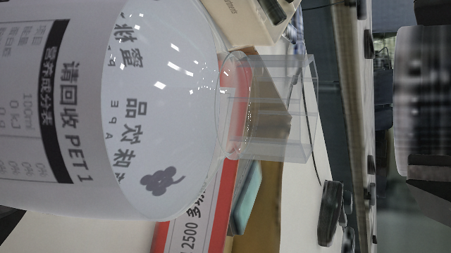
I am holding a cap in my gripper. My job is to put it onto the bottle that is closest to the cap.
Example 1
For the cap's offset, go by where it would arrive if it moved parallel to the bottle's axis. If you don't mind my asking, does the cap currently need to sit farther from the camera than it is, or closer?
farther

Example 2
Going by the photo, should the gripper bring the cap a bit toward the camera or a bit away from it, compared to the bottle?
A bit away from the camera, 3.3 mm.

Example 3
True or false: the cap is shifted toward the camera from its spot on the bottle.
True

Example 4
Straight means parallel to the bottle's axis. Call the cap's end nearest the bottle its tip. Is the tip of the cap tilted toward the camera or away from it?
away

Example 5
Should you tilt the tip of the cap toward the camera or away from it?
toward

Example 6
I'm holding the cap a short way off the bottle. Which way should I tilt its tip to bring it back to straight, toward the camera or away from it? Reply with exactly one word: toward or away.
toward

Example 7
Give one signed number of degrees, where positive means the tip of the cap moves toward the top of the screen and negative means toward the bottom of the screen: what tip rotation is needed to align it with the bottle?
3

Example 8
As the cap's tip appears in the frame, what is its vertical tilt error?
Tip tilted down

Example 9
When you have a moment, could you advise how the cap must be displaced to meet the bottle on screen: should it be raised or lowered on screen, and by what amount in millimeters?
Lowered, 2.1 mm

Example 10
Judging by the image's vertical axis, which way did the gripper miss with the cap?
Up
